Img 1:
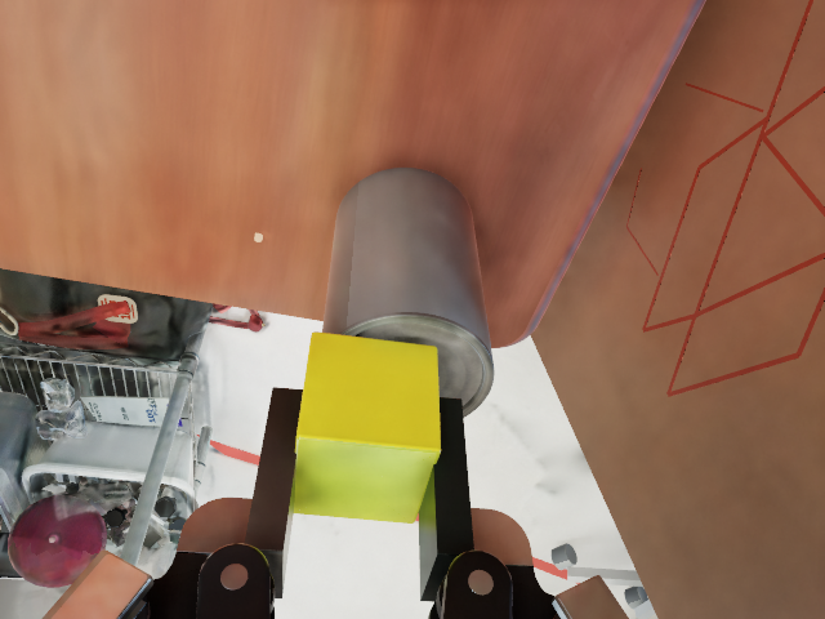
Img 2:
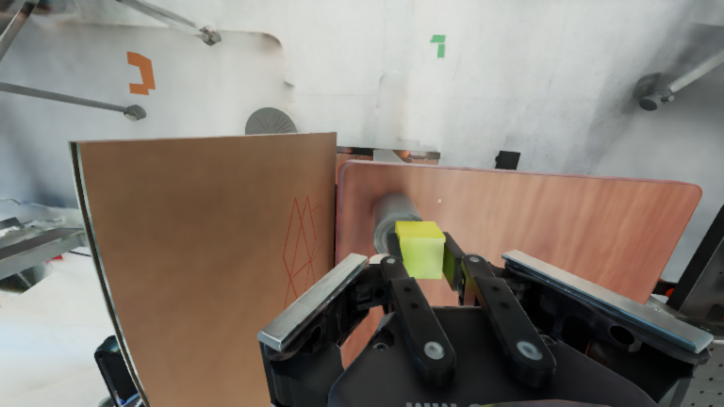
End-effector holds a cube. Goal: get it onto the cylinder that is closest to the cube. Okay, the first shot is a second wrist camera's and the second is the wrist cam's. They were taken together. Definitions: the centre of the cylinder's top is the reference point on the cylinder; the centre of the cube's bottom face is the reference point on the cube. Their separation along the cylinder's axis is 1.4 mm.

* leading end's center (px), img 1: (367, 379)
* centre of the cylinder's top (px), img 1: (405, 377)
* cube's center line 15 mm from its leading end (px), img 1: (363, 430)
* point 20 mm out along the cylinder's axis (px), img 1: (406, 445)
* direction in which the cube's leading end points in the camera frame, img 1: [0.00, -0.70, 0.71]
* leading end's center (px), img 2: (413, 239)
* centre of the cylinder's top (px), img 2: (400, 239)
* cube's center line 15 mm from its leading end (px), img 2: (417, 248)
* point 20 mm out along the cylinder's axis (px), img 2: (404, 252)
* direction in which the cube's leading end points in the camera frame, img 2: [0.04, -0.27, 0.96]
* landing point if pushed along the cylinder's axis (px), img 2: (413, 238)
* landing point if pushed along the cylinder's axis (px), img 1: (367, 374)
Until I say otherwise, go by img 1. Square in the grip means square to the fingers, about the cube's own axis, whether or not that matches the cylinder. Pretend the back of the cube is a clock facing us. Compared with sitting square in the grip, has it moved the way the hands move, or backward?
It has moved the way the hands move, 2°.
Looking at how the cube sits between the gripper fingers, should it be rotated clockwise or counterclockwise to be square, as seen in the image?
Counterclockwise
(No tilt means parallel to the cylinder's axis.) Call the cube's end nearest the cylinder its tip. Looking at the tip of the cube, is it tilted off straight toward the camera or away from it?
Toward
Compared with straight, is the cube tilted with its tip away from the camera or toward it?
It's tilted with its tip toward the camera.
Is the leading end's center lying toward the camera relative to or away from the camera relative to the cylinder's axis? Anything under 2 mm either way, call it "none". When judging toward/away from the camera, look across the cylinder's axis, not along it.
none
